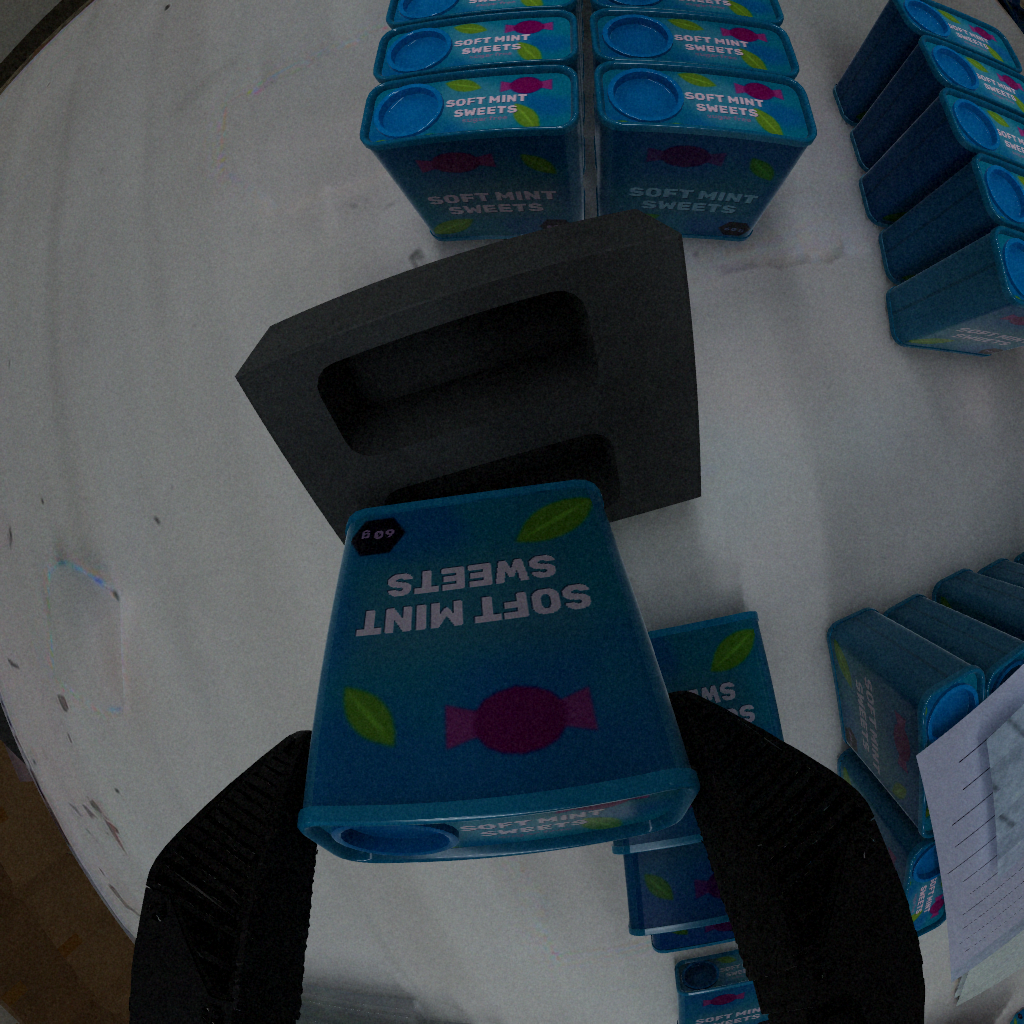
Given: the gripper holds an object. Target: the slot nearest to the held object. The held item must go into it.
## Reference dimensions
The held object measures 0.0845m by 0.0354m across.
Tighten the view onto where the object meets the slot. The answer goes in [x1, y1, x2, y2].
[100, 230, 700, 830]
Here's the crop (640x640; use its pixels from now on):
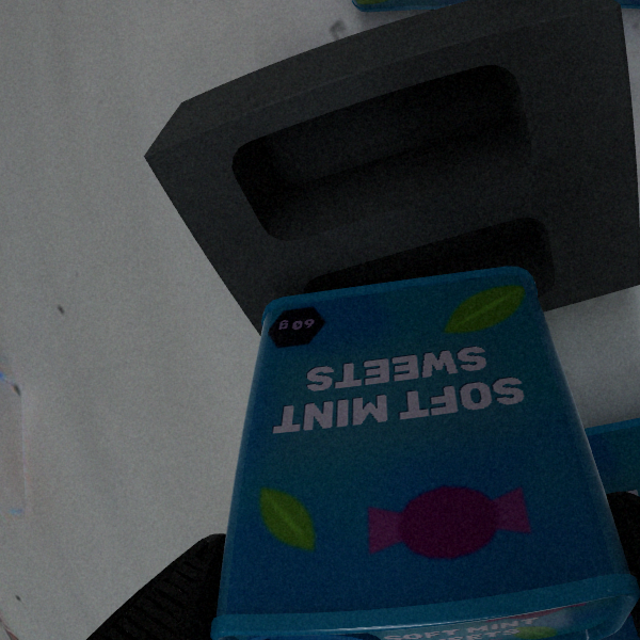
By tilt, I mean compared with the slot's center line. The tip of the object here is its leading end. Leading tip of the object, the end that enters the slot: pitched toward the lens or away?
Away
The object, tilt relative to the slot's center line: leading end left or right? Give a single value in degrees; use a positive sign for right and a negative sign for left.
1
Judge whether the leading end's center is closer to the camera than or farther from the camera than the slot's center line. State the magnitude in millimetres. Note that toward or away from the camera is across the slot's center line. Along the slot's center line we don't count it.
closer, 4 mm
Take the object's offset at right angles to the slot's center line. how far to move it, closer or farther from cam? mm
farther, 4 mm
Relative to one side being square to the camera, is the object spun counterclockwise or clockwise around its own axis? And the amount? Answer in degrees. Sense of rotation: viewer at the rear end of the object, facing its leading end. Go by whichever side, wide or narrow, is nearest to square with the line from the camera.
counterclockwise, 5°
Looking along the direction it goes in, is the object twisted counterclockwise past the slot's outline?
No.
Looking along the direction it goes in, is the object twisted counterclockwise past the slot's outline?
No.
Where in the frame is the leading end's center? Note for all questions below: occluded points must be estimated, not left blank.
(401, 326)
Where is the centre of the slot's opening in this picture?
(431, 287)
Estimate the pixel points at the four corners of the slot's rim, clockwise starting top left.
(294, 283), (544, 211), (558, 292), (336, 352)
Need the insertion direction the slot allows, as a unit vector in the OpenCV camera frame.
[-0.11, -0.67, 0.73]
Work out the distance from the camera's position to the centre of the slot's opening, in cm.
19.2 cm
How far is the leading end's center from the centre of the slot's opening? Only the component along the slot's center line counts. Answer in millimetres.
21 mm
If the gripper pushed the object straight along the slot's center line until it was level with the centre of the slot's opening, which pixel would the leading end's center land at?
(397, 283)
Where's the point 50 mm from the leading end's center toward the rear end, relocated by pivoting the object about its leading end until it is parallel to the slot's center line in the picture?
(415, 464)
